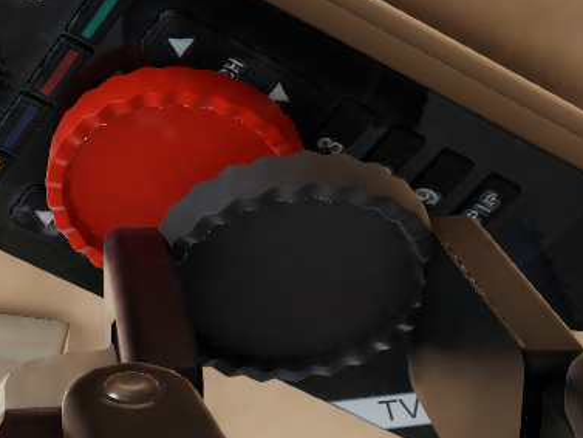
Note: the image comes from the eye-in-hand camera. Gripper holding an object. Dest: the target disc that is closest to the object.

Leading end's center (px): (286, 251)
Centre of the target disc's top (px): (175, 197)
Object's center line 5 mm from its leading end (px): (293, 283)
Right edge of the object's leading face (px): (429, 239)
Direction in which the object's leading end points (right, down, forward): [-0.02, -0.65, 0.76]
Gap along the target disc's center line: 12.4 mm
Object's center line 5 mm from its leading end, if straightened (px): (288, 281)
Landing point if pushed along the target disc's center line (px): (282, 181)
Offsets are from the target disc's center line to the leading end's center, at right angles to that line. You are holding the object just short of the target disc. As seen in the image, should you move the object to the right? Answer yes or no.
No
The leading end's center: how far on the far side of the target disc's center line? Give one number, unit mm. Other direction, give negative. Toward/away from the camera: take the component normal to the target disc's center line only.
-2.5
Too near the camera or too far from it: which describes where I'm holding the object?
Too near the camera.
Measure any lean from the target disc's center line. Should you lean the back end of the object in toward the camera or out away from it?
toward
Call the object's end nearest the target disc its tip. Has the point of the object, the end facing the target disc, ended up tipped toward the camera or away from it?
Toward the camera
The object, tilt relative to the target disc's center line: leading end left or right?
Left
